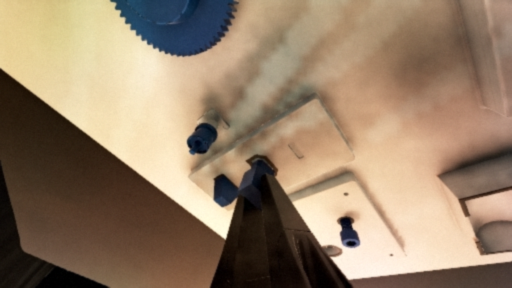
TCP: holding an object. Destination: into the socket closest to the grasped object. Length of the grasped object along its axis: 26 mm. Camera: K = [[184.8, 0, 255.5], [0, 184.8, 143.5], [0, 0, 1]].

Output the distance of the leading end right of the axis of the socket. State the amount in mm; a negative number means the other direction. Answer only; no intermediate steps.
0.8

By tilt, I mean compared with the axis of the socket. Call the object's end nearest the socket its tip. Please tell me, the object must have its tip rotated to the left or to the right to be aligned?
To the left.

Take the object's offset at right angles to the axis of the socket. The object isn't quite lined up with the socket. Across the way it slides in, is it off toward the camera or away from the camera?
toward

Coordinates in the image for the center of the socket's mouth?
[263, 167]

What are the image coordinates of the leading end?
[264, 168]

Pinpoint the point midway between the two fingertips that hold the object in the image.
[257, 181]

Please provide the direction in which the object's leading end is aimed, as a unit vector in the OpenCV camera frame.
[0.21, -0.56, 0.80]

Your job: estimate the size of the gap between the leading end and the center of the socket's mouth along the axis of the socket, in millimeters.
3.3 mm

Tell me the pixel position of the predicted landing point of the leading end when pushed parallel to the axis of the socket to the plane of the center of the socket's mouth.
[265, 165]
